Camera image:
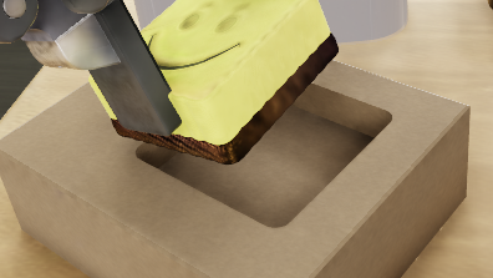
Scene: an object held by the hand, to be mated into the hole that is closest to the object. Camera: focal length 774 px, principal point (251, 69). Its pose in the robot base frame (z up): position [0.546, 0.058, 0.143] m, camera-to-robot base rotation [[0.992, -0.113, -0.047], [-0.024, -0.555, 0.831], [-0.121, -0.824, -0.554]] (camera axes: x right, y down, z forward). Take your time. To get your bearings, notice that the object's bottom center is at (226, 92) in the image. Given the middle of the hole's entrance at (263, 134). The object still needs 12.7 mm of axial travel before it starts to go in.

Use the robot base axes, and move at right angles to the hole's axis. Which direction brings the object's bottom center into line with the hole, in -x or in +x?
+x
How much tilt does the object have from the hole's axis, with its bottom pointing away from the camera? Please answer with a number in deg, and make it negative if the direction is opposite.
-3
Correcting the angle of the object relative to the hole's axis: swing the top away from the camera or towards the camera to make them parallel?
Towards
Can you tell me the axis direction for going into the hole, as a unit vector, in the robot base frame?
[0.00, 0.00, -1.00]
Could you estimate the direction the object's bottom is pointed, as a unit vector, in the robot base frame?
[0.25, -0.04, -0.97]
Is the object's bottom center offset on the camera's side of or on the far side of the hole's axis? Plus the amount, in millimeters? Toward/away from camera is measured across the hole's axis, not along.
5.9 mm to the far side
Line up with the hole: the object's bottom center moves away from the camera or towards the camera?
Towards
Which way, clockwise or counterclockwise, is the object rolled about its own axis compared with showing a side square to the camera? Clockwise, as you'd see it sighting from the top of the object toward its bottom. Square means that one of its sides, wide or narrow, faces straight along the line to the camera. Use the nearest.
Counterclockwise
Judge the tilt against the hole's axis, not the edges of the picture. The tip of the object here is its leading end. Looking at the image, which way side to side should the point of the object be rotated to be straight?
Left
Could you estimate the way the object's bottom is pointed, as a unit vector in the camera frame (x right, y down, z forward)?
[0.37, 0.79, 0.49]
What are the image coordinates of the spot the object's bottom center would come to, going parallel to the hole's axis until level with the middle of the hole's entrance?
(232, 126)
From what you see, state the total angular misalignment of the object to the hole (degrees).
15
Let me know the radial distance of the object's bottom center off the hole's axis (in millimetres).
10.5
